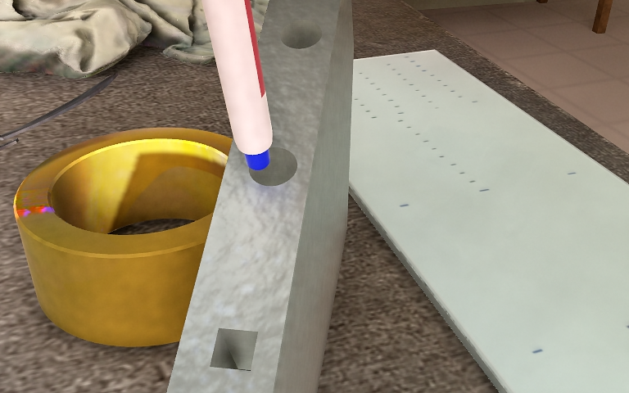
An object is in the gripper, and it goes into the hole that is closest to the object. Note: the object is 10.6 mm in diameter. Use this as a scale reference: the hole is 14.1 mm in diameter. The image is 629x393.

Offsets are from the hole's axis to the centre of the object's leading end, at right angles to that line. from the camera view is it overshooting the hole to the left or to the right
to the left
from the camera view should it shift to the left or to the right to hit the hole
to the right
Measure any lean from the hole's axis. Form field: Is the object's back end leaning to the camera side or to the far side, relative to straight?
The back end leans 5° to the far side.
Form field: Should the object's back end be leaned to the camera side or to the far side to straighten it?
The back end should be leaned 5° to the camera side.
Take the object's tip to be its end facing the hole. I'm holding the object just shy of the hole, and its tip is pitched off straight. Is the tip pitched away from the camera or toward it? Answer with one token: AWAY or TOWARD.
TOWARD
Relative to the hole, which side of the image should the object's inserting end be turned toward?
Right
